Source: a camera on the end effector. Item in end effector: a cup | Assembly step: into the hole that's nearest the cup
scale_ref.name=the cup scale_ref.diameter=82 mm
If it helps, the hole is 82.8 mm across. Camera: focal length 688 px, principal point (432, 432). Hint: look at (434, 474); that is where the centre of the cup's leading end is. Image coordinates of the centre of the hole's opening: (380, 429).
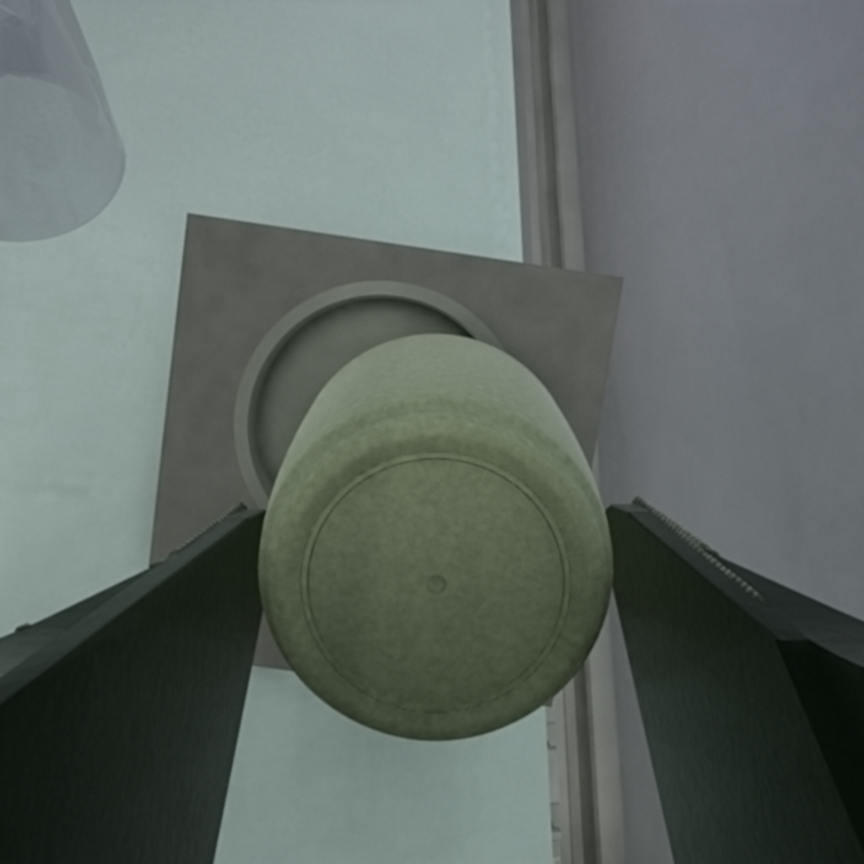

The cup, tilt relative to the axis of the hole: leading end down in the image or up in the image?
up

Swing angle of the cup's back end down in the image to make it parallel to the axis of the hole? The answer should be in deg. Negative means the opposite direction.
-2

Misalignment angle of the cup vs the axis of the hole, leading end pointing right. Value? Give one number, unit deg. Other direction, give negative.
0

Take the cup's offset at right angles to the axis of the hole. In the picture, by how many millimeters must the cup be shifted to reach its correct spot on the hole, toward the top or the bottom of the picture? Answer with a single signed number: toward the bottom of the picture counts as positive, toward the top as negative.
-12.1 mm
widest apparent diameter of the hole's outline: 267 px
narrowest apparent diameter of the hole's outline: 263 px
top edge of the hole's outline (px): (379, 294)
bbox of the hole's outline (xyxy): [247, 295, 513, 559]
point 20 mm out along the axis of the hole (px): (375, 436)
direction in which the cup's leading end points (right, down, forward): [0.00, -0.12, 0.99]
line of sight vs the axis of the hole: 7 degrees

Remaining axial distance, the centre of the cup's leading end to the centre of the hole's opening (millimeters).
Unclear when looking along the axis: about 5 to 28 mm. A side view would help.
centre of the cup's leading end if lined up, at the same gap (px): (377, 433)
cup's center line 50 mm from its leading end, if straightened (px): (435, 508)
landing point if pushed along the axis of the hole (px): (434, 468)
